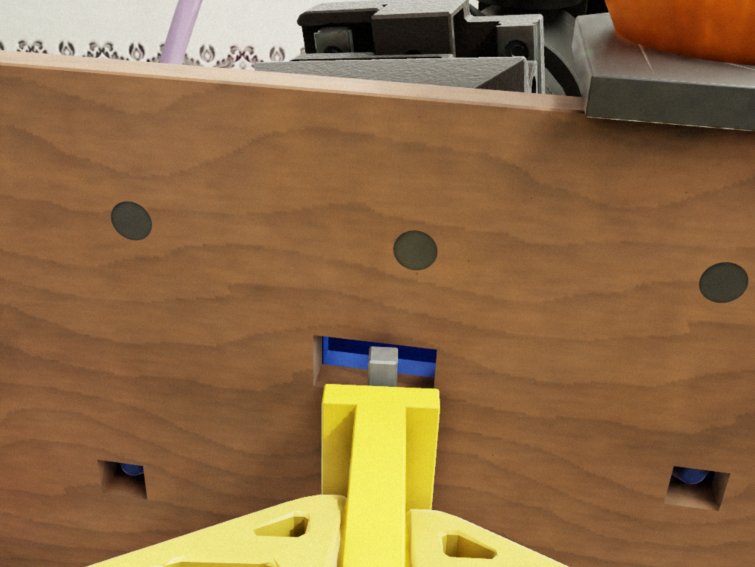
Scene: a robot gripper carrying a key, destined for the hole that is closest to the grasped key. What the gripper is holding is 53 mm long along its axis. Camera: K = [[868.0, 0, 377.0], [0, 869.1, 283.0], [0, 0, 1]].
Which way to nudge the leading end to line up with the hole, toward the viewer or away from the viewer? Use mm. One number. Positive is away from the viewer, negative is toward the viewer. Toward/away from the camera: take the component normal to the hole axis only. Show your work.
Leading end at (381, 392), hole at (373, 368)
Gap along the axis ≈ 3.6 mm
Pushed straight in, it lands at (385, 378)
Its miss has a component of 6.6 px away from the viewer
Scale that way ≈ 5.53 px/mm
Offset = 6.6 / 5.53 = 1.2 mm
So: -1.2
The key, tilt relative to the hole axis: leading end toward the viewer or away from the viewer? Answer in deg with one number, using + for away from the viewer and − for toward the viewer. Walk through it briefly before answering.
Leading end at (381, 392)
30 mm back along its center line: (374, 550)
If it were straight, that would be at (341, 548)
The difference has a component of 5.8 px toward the viewer
At about 6.25 px/mm, that's 5.8 / 6.25 = 0.9 mm
Its back end leans asin(0.9 / 30) = 2° that way, so its leading end points away from the viewer
So: +2
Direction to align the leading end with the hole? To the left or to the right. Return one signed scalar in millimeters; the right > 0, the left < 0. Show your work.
Leading end at (381, 392), hole at (373, 368)
Gap along the axis ≈ 3.6 mm
Pushed straight in, it lands at (385, 378)
Its miss has a component of 14.0 px to the right
Scale that way ≈ 6.82 px/mm
Offset = 14.0 / 6.82 = 2.1 mm
So: -2.1
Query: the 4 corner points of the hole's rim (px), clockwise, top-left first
(314, 335), (436, 350), (432, 400), (314, 385)
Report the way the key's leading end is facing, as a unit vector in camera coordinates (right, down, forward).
[0.03, -0.49, 0.87]
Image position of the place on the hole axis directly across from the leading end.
(369, 382)
